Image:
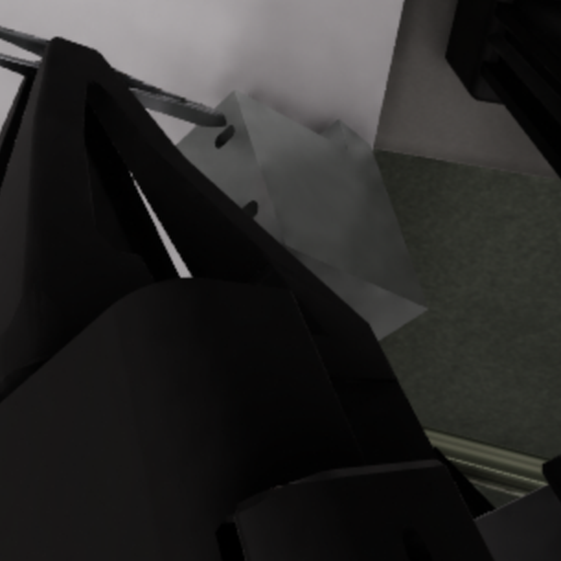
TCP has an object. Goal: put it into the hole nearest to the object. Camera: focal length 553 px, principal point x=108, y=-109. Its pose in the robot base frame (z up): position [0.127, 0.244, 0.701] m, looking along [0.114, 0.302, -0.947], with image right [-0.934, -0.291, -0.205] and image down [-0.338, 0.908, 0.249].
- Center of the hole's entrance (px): x=224, y=136
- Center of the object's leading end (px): x=224, y=123
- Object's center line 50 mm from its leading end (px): x=82, y=74
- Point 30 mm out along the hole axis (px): x=141, y=94
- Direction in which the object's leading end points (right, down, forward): [0.80, 0.42, 0.42]
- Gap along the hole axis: 1.0 mm
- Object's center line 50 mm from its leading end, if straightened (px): x=81, y=49
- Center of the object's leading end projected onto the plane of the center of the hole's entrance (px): x=227, y=124
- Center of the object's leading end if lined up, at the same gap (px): x=222, y=135
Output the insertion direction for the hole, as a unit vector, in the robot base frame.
[-0.90, 0.31, -0.32]
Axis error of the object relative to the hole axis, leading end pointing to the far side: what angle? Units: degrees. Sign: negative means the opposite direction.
7
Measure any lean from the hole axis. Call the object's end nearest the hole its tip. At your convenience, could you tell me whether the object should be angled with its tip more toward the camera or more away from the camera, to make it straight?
Toward
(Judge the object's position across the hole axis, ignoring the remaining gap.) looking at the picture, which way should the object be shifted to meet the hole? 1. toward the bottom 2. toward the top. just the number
1
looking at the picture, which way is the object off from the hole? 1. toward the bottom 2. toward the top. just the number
2
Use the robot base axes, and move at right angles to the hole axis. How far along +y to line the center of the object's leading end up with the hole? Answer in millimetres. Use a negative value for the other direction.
2.4
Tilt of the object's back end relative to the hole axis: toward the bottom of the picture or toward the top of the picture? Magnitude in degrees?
Down, 6 degrees
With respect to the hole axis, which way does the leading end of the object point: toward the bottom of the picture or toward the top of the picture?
Up
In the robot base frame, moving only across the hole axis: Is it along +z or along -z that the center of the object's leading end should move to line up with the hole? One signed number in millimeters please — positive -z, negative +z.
-2.5
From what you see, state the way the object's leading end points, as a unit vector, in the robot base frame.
[-0.84, 0.28, -0.46]
